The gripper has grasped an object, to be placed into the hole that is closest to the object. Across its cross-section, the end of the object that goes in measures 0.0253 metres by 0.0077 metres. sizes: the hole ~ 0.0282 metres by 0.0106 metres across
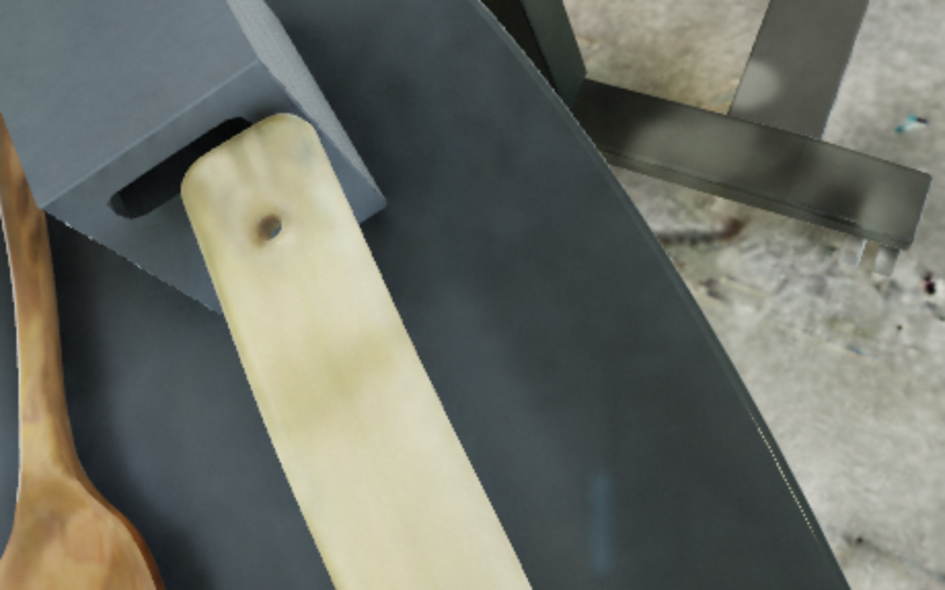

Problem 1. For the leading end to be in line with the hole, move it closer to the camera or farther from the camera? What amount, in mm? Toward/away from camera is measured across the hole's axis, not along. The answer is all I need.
3.8 mm farther
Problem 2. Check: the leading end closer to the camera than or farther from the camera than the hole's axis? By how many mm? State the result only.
3.8 mm closer
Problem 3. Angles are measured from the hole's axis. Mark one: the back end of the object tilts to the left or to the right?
left
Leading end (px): (239, 141)
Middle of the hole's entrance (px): (184, 169)
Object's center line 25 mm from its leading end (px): (292, 262)
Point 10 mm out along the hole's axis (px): (205, 213)
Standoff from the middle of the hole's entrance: 2.5 mm
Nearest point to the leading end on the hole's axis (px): (189, 180)
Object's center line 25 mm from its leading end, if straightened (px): (300, 257)
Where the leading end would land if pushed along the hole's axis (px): (233, 130)
